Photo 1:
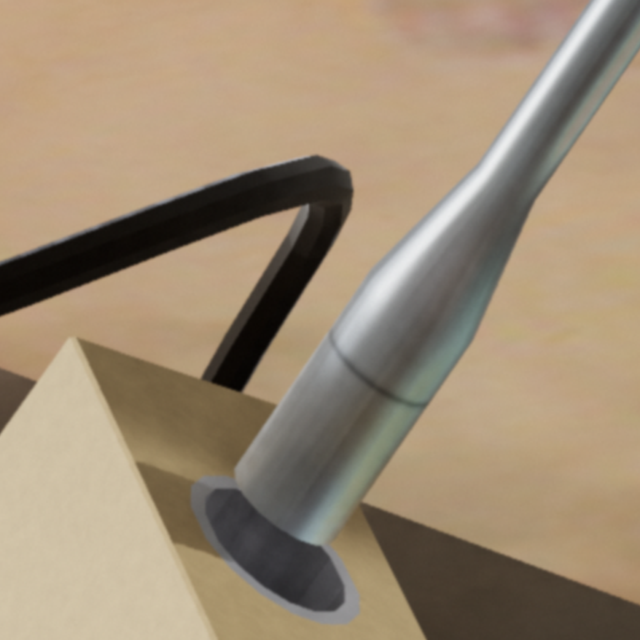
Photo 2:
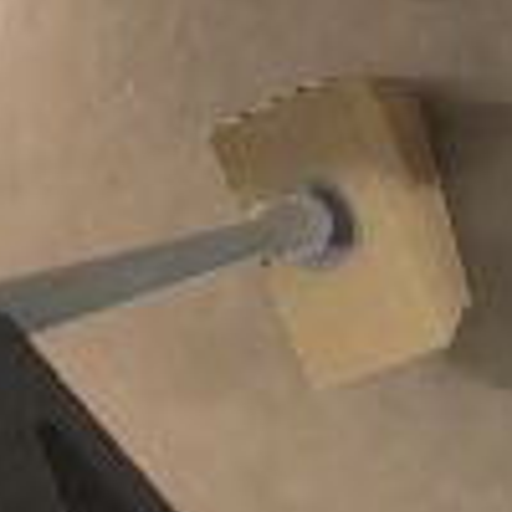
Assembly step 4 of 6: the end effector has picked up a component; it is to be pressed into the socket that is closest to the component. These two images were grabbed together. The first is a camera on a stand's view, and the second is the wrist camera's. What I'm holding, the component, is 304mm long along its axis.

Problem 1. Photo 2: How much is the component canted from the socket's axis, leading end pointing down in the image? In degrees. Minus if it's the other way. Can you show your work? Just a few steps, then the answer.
Leading end at [305, 222]
50 mm back along its center line: [253, 232]
If it were straight, that would be at [260, 248]
The difference has a component of 16.0 px up in the image
At about 4.75 px/mm, that's 16.0 / 4.75 = 3.4 mm
Its back end leans asin(3.4 / 50) = 4° that way, so its leading end points down in the image
Answer: 4
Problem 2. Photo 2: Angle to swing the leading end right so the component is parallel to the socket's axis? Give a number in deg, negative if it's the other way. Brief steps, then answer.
Leading end at [305, 222]
50 mm back along its center line: [253, 232]
If it were straight, that would be at [260, 248]
The difference has a component of 7.4 px left
At about 4.68 px/mm, that's 7.4 / 4.68 = 1.6 mm
Its back end leans asin(1.6 / 50) = 2° that way, so its leading end points right
Answer: -2
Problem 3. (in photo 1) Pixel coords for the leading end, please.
[284, 505]
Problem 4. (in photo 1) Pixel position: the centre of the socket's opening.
[275, 549]
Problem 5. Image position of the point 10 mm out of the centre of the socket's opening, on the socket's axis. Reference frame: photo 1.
[322, 486]
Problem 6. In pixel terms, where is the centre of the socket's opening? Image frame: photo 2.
[317, 225]
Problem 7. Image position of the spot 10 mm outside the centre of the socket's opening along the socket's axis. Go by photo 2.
[309, 229]
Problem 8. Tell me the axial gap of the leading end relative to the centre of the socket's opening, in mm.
4.9
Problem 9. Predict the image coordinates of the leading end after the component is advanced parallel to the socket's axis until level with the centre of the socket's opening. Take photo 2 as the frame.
[309, 220]
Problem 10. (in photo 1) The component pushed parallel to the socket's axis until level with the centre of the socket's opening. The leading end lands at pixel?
[261, 536]
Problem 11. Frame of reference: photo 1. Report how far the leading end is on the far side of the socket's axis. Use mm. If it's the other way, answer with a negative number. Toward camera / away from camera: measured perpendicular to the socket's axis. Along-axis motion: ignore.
0.6
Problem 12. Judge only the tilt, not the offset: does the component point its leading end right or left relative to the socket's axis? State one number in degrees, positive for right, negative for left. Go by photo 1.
3
